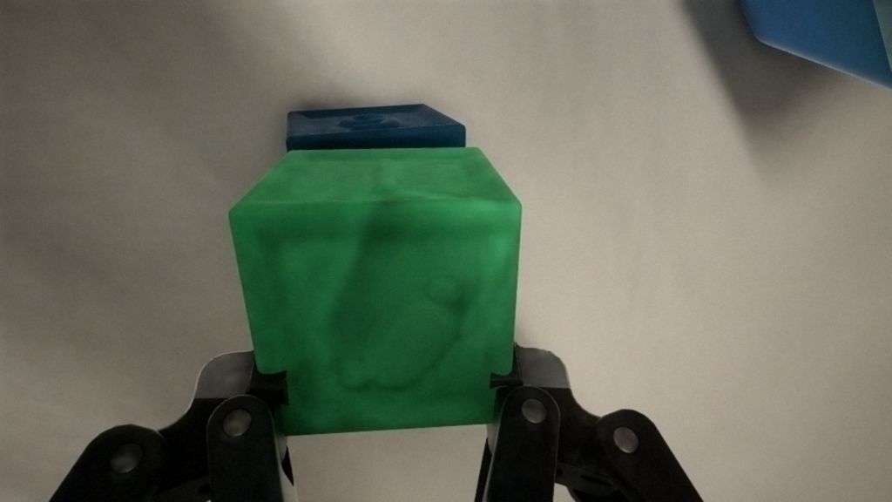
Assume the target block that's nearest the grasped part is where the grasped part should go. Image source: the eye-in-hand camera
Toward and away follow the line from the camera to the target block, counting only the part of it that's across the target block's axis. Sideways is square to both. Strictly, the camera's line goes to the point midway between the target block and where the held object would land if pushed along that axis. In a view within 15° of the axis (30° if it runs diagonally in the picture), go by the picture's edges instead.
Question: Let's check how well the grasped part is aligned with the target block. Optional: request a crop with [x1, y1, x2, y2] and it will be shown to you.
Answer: [260, 80, 560, 380]
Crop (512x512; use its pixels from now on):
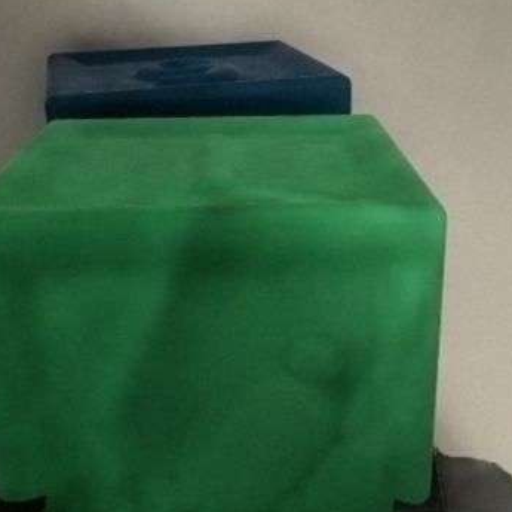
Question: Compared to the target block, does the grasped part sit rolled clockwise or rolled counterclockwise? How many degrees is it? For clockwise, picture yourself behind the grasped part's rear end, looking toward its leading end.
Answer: clockwise, 0.8°
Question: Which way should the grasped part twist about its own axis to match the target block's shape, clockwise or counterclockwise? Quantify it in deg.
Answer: counterclockwise, 0.8°
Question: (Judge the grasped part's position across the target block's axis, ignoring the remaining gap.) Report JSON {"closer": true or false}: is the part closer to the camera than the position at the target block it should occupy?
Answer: {"closer": false}
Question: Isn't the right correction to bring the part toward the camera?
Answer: Yes
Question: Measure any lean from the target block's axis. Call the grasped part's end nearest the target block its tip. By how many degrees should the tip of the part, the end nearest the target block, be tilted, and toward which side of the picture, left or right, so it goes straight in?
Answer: 10.3° to the left
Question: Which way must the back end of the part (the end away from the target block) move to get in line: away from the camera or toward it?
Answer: Away from the camera
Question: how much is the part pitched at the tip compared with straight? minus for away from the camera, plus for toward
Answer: -5.4°
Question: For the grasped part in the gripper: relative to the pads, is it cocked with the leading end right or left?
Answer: right
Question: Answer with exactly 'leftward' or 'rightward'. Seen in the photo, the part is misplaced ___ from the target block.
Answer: leftward
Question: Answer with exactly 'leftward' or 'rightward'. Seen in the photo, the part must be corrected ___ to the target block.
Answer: rightward
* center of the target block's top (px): (215, 232)
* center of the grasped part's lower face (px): (223, 266)
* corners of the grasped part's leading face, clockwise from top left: (47, 118), (378, 111), (370, 390), (85, 403)
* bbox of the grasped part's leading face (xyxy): [47, 111, 378, 403]
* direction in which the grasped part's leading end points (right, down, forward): [-0.08, -0.40, 0.91]
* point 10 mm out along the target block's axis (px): (224, 251)
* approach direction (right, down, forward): [-0.28, -0.40, 0.87]
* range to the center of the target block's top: 15.8 cm
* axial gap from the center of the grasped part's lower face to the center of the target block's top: 11.0 mm
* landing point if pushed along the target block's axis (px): (212, 244)
